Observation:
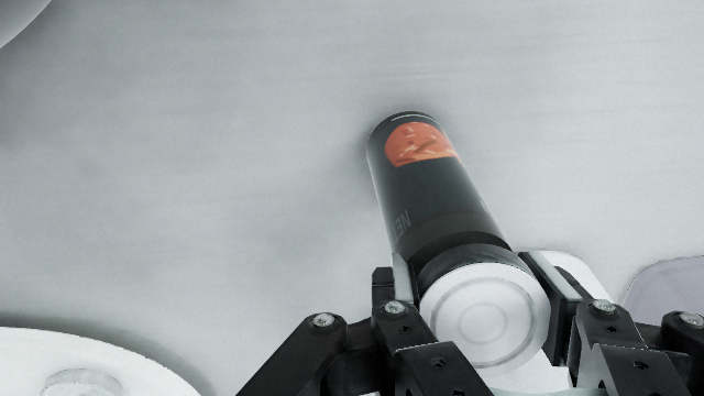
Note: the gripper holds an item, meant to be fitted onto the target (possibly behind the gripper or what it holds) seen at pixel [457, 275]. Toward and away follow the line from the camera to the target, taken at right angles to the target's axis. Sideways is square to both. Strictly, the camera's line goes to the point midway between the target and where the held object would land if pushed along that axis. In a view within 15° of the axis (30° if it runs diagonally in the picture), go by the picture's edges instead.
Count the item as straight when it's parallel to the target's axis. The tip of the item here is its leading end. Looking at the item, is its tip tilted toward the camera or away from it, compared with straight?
away
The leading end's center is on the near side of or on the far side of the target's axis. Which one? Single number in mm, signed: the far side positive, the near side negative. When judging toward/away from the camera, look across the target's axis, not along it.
-0.6
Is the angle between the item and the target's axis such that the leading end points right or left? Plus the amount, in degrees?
0 degrees
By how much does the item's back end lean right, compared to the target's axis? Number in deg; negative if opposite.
0
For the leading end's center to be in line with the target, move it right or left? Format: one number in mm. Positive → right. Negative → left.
-1.7
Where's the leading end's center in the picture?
(473, 300)
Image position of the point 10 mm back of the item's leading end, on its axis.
(480, 318)
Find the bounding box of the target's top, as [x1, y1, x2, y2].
[399, 230, 514, 314]
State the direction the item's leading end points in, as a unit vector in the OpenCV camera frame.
[0.02, -0.34, 0.94]
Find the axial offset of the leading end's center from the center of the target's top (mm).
12.1 mm
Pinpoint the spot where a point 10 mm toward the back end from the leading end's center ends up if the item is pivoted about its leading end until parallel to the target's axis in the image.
(483, 325)
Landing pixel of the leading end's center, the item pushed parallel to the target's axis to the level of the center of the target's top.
(461, 272)
